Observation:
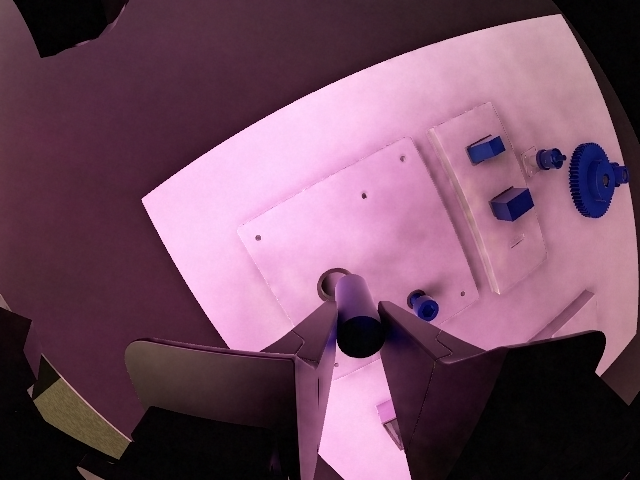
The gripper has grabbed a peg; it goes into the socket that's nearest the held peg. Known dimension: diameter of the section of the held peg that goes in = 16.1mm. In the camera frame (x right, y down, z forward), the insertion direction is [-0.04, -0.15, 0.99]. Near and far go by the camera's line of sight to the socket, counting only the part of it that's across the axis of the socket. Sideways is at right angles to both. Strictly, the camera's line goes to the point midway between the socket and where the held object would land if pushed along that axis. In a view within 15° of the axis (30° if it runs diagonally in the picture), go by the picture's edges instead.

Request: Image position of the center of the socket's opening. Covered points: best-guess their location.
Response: x=336, y=287

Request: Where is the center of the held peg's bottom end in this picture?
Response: x=351, y=289

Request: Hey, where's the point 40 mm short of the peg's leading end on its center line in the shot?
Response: x=359, y=326

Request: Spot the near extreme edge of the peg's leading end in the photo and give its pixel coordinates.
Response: x=346, y=274

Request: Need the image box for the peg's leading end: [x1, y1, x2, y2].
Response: [335, 273, 368, 304]

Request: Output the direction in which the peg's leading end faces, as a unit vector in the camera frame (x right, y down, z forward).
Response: [0.04, -0.16, 0.99]

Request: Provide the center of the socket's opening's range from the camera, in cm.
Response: 16.3 cm

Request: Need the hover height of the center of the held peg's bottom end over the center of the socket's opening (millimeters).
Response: 21.2 mm

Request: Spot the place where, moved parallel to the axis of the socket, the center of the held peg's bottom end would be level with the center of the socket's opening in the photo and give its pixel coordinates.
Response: x=346, y=277

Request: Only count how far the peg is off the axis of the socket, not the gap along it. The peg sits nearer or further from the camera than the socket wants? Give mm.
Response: Nearer, 3.2 mm.

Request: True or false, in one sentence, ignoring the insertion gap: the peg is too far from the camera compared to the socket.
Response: False, it is not too far from the camera.

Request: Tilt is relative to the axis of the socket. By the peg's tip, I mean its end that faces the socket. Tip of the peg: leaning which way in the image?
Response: Right

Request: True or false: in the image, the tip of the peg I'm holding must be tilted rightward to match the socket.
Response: False
